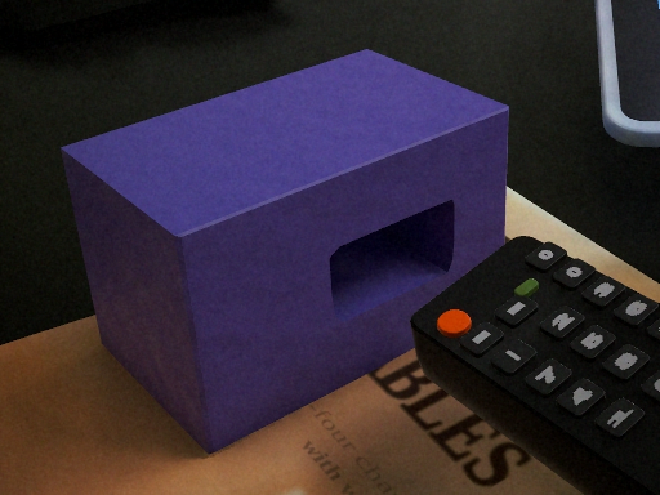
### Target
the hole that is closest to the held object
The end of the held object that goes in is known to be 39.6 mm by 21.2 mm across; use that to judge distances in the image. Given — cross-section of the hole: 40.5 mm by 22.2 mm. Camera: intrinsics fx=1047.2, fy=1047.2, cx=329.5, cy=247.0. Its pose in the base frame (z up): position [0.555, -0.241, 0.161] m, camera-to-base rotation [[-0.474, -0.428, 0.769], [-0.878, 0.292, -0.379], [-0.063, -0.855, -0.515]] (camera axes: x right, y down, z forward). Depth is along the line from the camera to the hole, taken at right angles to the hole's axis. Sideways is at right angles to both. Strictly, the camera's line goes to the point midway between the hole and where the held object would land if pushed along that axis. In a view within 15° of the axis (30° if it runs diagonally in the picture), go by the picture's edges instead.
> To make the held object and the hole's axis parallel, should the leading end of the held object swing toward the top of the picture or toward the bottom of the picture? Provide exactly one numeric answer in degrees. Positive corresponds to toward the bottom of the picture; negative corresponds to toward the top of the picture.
1

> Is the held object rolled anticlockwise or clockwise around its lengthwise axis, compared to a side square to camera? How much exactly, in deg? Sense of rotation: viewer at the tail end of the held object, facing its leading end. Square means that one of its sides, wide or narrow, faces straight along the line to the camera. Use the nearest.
33° clockwise

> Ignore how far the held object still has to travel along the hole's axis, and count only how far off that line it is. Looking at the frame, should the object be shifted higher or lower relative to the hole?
Lower

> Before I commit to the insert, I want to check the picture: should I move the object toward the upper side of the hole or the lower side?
Move it toward the lower side in the picture.

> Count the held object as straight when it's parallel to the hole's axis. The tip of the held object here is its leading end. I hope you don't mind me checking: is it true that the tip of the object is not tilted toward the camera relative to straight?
No

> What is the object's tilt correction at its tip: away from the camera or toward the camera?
The tip needs 4° away from the camera.

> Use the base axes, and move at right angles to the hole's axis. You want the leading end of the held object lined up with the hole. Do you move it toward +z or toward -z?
-z

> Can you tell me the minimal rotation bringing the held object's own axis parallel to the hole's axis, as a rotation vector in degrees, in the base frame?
[0, 3, -2]

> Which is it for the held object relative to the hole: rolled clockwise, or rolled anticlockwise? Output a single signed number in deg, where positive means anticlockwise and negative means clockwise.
12

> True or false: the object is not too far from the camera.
True

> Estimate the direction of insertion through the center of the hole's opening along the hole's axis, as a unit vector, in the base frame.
[0.99, 0.14, 0.00]

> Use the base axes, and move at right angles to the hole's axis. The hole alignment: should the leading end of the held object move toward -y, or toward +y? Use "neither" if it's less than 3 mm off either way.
neither

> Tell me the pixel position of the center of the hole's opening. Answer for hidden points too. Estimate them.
[395, 260]

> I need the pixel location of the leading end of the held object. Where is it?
[467, 300]

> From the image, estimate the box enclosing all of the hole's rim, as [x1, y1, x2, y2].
[330, 199, 454, 319]

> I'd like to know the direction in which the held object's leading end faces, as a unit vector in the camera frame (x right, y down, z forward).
[-0.62, -0.42, 0.66]

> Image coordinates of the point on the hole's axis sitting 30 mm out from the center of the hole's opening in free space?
[476, 311]

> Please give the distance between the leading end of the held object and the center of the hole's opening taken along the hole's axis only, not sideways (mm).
29

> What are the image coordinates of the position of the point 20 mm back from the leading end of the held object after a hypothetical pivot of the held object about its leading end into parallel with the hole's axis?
[529, 338]

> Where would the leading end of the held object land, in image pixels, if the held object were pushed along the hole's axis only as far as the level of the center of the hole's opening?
[390, 253]
